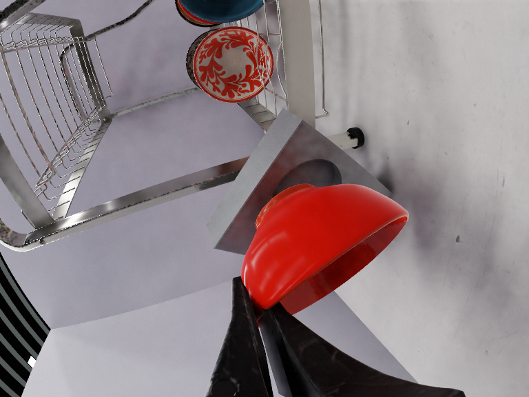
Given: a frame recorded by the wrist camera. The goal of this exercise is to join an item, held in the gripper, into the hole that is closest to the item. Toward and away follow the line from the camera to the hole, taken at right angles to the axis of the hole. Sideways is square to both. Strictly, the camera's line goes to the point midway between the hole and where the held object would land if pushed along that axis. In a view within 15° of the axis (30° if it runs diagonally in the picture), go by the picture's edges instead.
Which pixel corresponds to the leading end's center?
(286, 209)

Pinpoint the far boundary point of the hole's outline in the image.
(322, 215)

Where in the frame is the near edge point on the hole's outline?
(290, 170)

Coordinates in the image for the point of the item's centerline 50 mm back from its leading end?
(329, 268)

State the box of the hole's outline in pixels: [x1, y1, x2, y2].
[270, 159, 341, 226]

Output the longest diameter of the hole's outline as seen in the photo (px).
81 px

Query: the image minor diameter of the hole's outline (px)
55 px

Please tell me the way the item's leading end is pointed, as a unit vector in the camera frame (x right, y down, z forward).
[-0.48, -0.70, 0.53]

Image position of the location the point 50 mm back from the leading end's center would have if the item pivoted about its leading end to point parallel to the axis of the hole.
(324, 263)

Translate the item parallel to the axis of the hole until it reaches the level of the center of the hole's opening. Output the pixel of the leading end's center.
(280, 199)

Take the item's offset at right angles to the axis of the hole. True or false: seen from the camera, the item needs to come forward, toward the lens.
False

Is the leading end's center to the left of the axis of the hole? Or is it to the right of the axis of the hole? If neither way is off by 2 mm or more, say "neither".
Left

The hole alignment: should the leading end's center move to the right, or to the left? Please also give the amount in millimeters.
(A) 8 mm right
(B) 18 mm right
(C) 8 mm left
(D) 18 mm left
B

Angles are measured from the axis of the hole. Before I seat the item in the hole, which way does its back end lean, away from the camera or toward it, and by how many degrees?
Away from the camera, by 16 degrees.

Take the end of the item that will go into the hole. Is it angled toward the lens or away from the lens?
Toward the lens

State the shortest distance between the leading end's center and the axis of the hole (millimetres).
24 mm
